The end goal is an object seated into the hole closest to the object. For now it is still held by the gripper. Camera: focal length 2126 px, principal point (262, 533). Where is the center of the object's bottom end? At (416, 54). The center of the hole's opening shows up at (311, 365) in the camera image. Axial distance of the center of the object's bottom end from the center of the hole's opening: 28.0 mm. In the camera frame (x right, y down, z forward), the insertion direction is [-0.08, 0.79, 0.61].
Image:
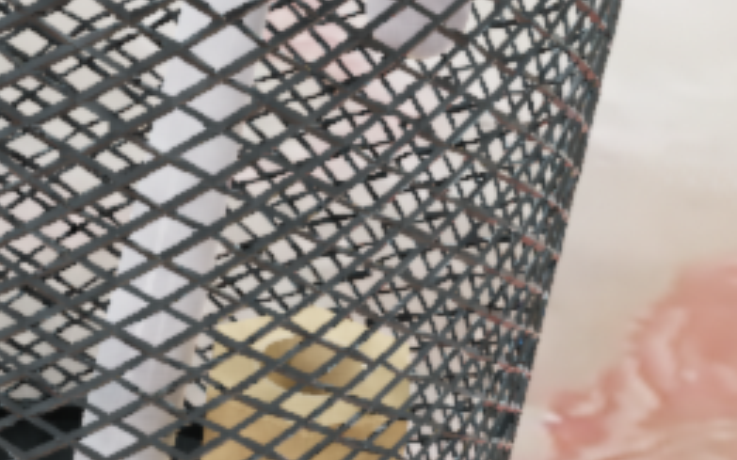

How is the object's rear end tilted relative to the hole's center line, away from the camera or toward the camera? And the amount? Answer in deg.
1° toward
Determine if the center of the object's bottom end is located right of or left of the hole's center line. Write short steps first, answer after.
Leading end at (416, 54), hole at (311, 365)
Gap along the axis ≈ 28.0 mm
Pushed straight in, it lands at (371, 377)
Its miss has a component of 61.5 px right
Scale that way ≈ 12.48 px/mm
Offset = 61.5 / 12.48 = 4.9 mm
Answer: right
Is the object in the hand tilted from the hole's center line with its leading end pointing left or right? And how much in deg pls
6° right
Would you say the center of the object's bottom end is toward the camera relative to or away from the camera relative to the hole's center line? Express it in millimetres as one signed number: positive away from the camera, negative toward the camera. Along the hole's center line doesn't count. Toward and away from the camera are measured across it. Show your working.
Leading end at (416, 54), hole at (311, 365)
Gap along the axis ≈ 28.0 mm
Pushed straight in, it lands at (371, 377)
Its miss has a component of 4.2 px toward the camera
Scale that way ≈ 6.86 px/mm
Offset = 4.2 / 6.86 = 0.6 mm
Answer: -0.6
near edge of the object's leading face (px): (414, 73)
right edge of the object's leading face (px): (458, 55)
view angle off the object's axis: 64°
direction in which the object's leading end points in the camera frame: [0.01, 0.78, 0.62]
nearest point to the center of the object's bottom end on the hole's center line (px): (349, 42)
